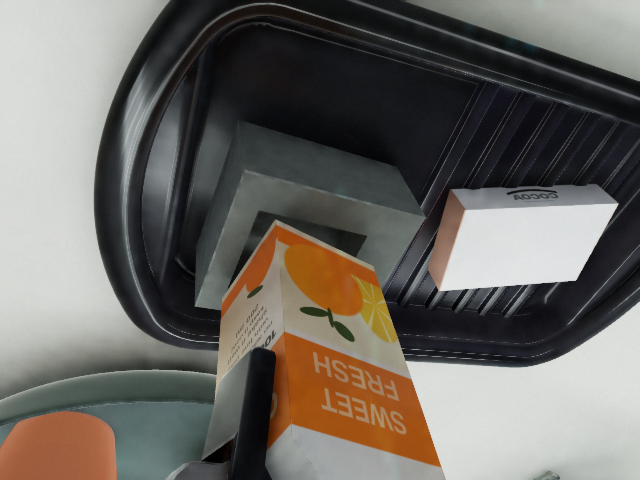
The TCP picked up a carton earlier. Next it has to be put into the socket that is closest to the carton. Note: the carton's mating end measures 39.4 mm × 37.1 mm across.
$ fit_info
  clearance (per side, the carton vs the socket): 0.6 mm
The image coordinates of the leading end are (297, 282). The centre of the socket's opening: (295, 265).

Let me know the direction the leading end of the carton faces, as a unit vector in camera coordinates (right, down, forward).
[-0.12, -0.56, 0.82]
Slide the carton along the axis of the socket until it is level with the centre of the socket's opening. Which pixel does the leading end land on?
(294, 266)
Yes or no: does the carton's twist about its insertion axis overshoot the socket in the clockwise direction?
Yes
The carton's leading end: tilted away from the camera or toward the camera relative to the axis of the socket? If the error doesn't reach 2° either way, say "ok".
Away
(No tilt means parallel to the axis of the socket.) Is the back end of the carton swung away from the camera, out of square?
No
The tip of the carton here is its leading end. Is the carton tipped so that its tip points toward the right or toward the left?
Its tip points toward the right.
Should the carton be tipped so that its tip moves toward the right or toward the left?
Its tip should move toward the left.
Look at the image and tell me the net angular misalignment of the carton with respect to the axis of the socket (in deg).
6
